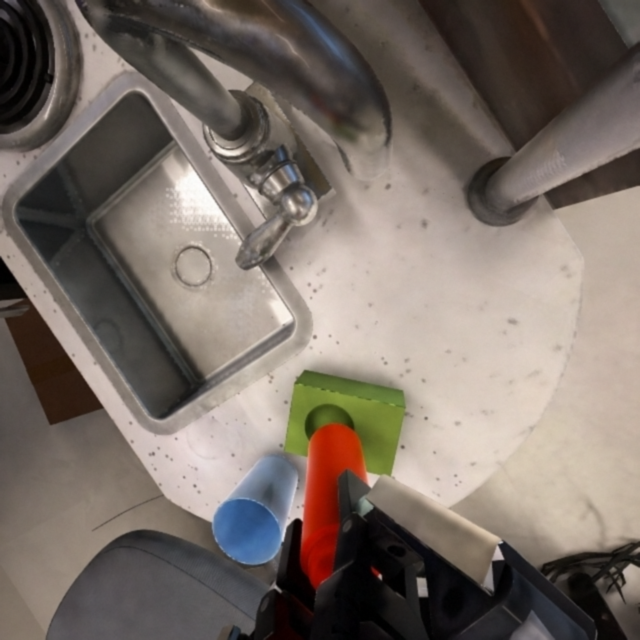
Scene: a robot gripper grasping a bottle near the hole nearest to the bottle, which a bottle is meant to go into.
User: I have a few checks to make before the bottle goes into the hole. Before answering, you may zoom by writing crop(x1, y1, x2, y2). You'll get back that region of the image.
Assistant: crop(270, 380, 390, 500)
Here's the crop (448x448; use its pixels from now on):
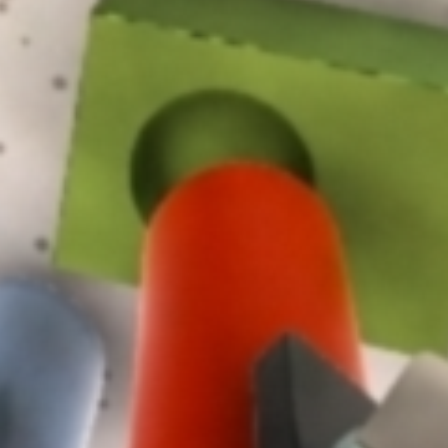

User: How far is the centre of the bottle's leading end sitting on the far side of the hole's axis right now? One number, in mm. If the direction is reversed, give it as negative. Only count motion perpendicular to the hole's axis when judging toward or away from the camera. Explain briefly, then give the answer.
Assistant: Leading end at (241, 251), hole at (221, 180)
Gap along the axis ≈ 16.6 mm
Pushed straight in, it lands at (254, 208)
Its miss has a component of 15.1 px farther from the camera
Scale that way ≈ 4.96 px/mm
Offset = 15.1 / 4.96 = 3.0 mm
So: 3.0

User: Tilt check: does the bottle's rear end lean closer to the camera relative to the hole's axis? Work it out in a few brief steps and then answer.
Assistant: Leading end at (241, 251)
30 mm back along its center line: (250, 347)
If it were straight, that would be at (214, 348)
The difference has a component of 11.8 px closer to the camera
At about 5.95 px/mm, that's 11.8 / 5.95 = 2.0 mm
Its rear end leans asin(2.0 / 30) = 4° that way, so its leading end points farther from the camera
So: yes

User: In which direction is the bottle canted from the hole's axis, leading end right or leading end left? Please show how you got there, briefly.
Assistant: Leading end at (241, 251)
30 mm back along its center line: (250, 347)
If it were straight, that would be at (214, 348)
The difference has a component of 33.8 px right
At about 6.66 px/mm, that's 33.8 / 6.66 = 5.1 mm
Its rear end leans asin(5.1 / 30) = 10° that way, so its leading end points left
So: left

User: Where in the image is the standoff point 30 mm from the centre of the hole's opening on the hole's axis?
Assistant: (193, 260)

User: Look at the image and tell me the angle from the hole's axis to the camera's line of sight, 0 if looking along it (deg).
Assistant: 27°

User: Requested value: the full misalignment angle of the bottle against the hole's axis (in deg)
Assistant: 10°
